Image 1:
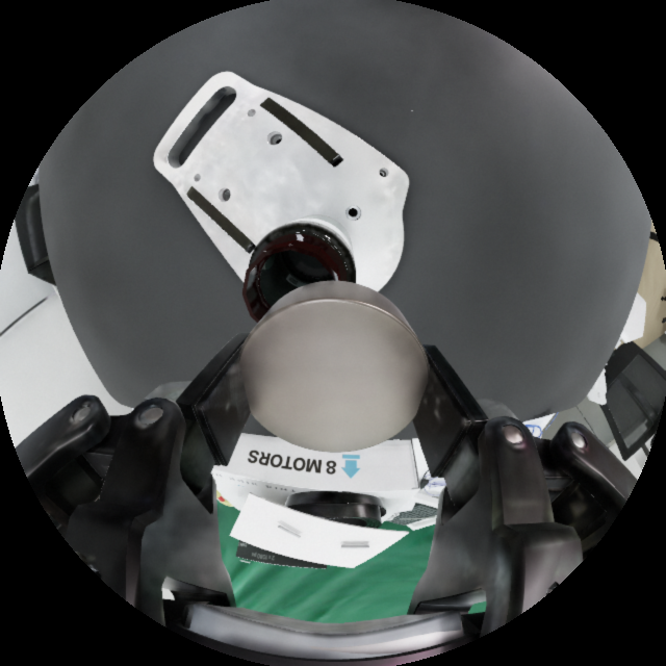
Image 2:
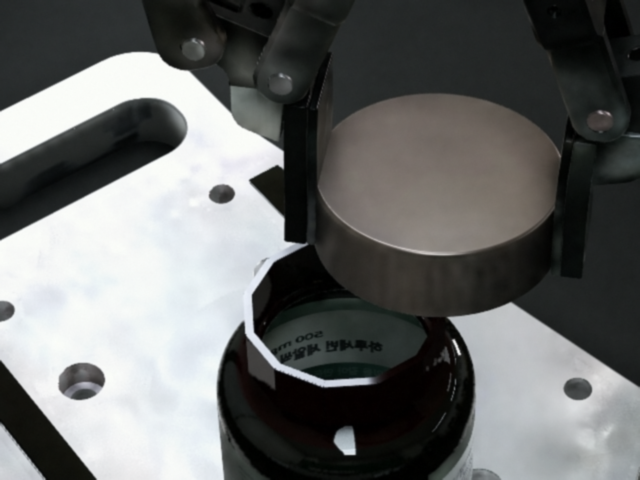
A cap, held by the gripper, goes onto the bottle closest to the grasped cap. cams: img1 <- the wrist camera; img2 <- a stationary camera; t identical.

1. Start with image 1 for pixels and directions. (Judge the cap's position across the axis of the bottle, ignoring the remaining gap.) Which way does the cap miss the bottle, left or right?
right

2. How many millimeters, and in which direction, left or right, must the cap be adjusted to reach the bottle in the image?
23 mm, left

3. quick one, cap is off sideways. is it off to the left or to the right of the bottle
to the right

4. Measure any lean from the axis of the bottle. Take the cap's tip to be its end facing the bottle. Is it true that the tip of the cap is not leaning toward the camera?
Yes

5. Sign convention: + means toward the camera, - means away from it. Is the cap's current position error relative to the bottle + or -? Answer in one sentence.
The error is -.
